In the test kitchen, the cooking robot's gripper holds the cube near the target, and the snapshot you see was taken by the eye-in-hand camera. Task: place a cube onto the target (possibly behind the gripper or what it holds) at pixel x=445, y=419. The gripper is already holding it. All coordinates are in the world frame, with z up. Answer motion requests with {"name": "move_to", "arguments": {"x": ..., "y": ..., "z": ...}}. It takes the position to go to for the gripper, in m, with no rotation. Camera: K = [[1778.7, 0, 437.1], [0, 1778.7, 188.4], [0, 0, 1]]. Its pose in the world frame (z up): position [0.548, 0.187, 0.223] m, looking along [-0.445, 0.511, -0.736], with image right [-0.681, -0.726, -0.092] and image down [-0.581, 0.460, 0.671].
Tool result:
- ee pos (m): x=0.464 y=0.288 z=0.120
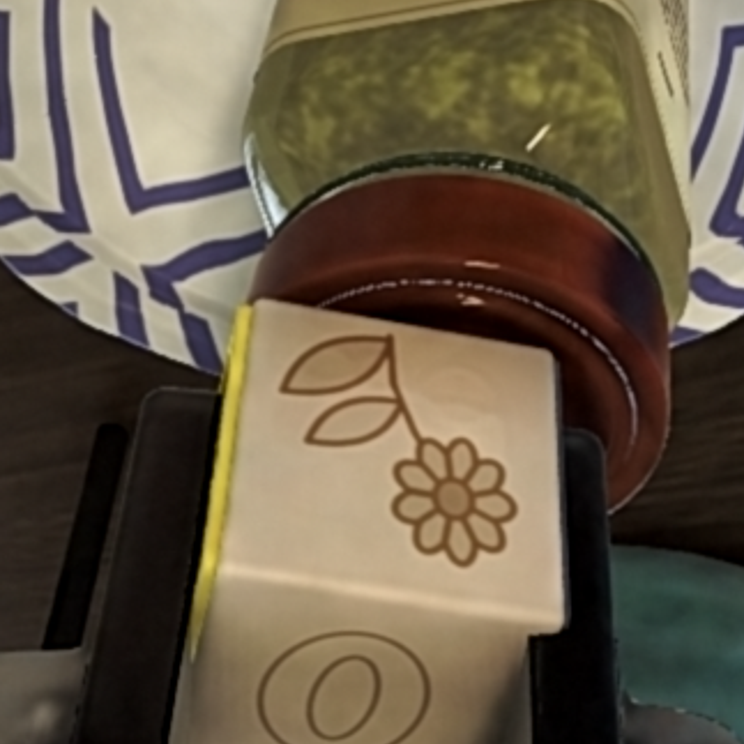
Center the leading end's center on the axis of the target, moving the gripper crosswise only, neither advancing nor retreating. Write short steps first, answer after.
Now at x=0.464 y=0.288 z=0.120
Move by x=-0.007 y=-0.003 z=0.000
x: 0.464 - 0.007 = 0.457
y: 0.288 - 0.003 = 0.285
z: 0.120 + 0.000 = 0.120
Final answer: {"name": "move_to", "arguments": {"x": 0.457, "y": 0.285, "z": 0.120}}
